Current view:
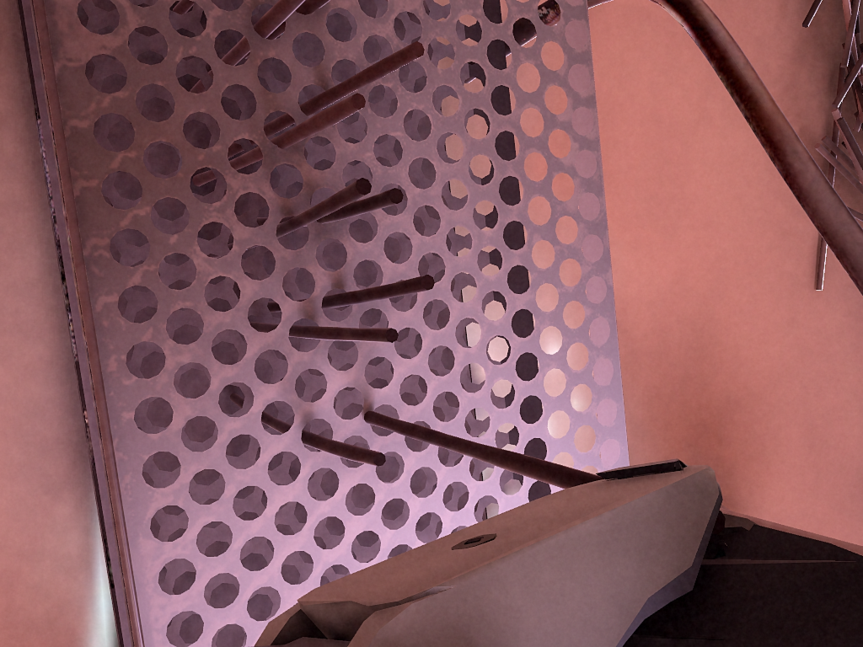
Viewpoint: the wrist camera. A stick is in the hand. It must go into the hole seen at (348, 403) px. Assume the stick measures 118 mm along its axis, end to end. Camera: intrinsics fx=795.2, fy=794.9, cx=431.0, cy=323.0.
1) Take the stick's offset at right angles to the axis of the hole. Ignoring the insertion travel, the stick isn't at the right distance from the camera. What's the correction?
Bring it closer to the camera.
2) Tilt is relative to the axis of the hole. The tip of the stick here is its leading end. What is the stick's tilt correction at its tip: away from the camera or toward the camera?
The tip needs 7° toward the camera.
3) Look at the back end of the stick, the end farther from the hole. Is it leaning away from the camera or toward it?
Toward it
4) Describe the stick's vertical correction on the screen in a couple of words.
Move it up
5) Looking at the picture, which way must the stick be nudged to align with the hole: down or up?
Up
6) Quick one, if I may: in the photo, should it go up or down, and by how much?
Up, 2 mm
